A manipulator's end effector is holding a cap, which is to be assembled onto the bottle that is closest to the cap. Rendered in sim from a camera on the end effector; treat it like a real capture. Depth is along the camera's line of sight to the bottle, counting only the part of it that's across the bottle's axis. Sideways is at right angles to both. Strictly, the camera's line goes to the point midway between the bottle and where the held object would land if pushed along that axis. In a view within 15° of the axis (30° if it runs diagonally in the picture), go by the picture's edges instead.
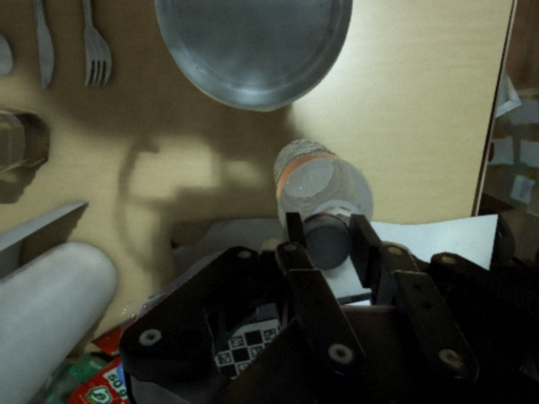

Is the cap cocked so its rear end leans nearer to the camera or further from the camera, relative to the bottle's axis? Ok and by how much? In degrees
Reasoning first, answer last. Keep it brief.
Leading end at (322, 239)
10 mm back along its center line: (325, 246)
If it were straight, that would be at (325, 246)
The difference has a component of 0.2 px nearer to the camera
At about 1.82 px/mm, that's 0.2 / 1.82 = 0.1 mm
Its rear end leans asin(0.1 / 10) = 1° that way, so its leading end points further from the camera
Final answer: 1 degree nearer
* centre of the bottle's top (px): (339, 232)
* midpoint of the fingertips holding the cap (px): (322, 229)
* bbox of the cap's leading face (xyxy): [295, 212, 349, 264]
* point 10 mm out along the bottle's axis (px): (343, 239)
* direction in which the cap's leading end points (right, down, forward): [-0.01, -0.26, 0.97]
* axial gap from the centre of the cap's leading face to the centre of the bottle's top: 3.9 mm
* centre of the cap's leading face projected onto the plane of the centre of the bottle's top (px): (321, 236)
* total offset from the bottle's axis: 9.9 mm
